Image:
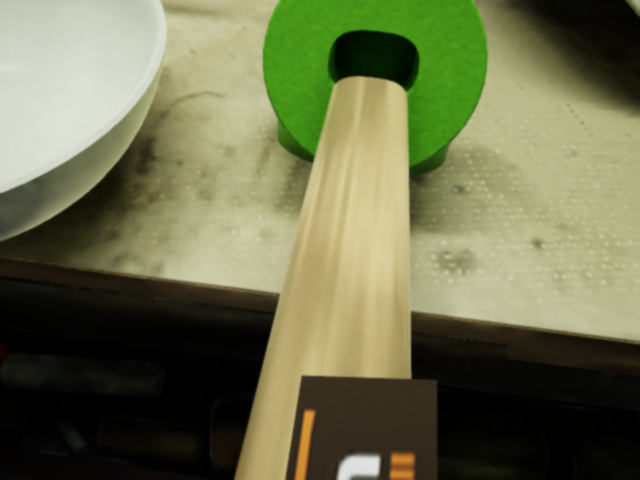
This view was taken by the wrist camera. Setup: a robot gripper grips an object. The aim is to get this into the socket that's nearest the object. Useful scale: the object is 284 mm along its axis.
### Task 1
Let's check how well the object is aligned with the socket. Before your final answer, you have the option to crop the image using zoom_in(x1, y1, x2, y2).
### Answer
zoom_in(260, 0, 560, 300)
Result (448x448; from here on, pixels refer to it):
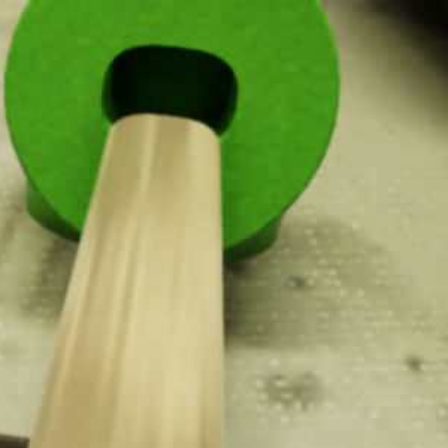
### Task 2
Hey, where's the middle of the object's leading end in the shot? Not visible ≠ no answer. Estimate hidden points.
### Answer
[161, 154]
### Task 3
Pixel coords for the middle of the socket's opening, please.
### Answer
[168, 99]
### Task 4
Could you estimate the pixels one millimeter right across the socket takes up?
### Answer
5.2
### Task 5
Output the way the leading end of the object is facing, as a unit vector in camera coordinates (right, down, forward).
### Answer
[0.11, -0.54, 0.83]
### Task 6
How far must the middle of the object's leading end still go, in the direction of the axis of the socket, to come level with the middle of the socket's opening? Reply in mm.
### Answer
Can't tell exactly from nearly end-on: probably 0 to 7 mm. A look from the side would help.
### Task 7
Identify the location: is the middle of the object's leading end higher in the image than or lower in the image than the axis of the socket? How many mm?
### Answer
Lower, 9.6 mm
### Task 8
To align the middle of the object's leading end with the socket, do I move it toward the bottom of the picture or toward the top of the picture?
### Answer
Up
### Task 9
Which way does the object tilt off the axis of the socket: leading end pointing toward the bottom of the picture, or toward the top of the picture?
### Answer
Up
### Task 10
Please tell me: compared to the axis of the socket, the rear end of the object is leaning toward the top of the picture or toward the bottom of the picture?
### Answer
Down
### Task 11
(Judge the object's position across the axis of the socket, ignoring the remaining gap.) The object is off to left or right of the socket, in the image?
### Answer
Left
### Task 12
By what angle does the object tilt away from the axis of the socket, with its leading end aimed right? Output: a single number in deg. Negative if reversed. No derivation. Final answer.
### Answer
1
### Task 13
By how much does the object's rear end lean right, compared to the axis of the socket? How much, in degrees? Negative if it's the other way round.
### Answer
-1
